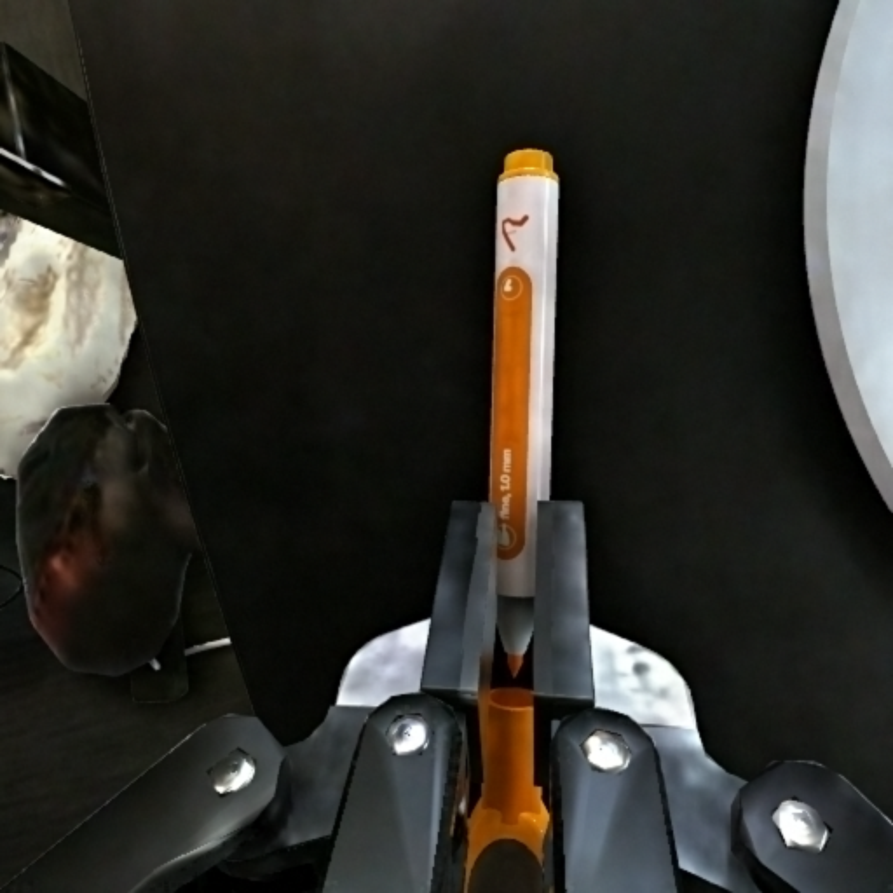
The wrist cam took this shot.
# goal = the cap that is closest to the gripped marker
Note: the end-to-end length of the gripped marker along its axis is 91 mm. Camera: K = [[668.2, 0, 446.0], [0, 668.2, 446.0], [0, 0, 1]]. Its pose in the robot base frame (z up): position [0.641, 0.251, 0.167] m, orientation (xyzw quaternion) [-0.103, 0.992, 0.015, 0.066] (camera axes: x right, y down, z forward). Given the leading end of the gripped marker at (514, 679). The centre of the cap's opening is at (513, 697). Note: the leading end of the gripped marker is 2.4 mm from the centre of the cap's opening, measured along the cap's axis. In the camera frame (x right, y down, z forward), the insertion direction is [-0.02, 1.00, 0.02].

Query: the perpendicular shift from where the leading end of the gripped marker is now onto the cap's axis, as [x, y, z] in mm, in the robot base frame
[0.0, 0.0, 2.3]
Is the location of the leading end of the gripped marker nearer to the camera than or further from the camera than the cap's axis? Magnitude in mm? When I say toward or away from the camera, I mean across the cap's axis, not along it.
Further, 2.3 mm
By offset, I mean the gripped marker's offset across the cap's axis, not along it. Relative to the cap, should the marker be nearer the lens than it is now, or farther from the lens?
Nearer
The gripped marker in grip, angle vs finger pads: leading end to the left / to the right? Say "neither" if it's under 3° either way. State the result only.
neither
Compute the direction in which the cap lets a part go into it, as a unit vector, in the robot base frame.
[-0.18, 0.98, 0.00]
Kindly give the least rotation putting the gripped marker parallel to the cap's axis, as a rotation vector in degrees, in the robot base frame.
[1, 0, 0]
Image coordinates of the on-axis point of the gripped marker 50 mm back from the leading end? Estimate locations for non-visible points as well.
(521, 396)
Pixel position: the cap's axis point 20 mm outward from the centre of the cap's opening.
(516, 583)
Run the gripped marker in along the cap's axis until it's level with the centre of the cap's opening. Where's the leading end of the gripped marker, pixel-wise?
(514, 692)
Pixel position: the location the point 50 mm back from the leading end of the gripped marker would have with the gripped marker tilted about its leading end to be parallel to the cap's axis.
(520, 396)
